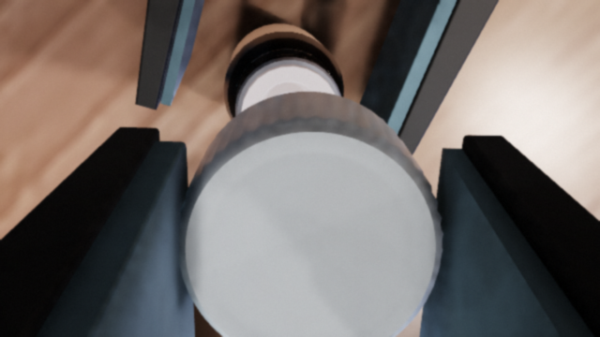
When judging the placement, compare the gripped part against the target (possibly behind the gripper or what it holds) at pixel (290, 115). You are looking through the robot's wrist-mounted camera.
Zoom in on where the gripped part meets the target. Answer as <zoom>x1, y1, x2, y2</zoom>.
<zoom>140, 7, 470, 337</zoom>
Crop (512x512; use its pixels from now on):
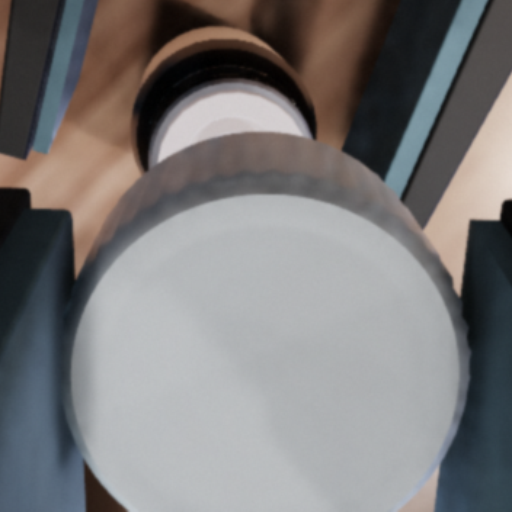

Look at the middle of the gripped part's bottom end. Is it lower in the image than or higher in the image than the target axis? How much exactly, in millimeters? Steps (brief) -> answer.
Leading end at (259, 301), target at (234, 168)
Gap along the axis ≈ 33.6 mm
Pushed straight on, it lands at (234, 200)
Its miss has a component of 31.7 px down in the image
Scale that way ≈ 8.73 px/mm
Offset = 31.7 / 8.73 = 3.6 mm
Final answer: 3.6 mm lower

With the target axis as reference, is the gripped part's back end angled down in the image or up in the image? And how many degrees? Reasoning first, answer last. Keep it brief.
Leading end at (259, 301)
10 mm back along its center line: (262, 348)
If it were straight, that would be at (271, 350)
The difference has a component of 2.3 px up in the image
At about 13.43 px/mm, that's 2.3 / 13.43 = 0.2 mm
Its back end leans asin(0.2 / 10) = 1° that way, so its leading end points down in the image
Final answer: 1° up

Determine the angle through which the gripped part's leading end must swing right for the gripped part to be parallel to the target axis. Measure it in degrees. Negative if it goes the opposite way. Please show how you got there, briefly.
Leading end at (259, 301)
10 mm back along its center line: (262, 348)
If it were straight, that would be at (271, 350)
The difference has a component of 8.3 px left
At about 14.46 px/mm, that's 8.3 / 14.46 = 0.6 mm
Its back end leans asin(0.6 / 10) = 3° that way, so its leading end points right
Final answer: -3

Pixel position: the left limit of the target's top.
(156, 169)

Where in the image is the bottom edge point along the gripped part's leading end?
(258, 457)

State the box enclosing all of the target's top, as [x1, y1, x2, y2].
[157, 91, 310, 241]

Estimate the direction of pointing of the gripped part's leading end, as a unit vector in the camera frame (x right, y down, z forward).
[-0.02, -0.27, 0.96]

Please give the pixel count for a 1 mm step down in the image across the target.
8.8

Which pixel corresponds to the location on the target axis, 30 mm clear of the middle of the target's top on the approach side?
(255, 244)
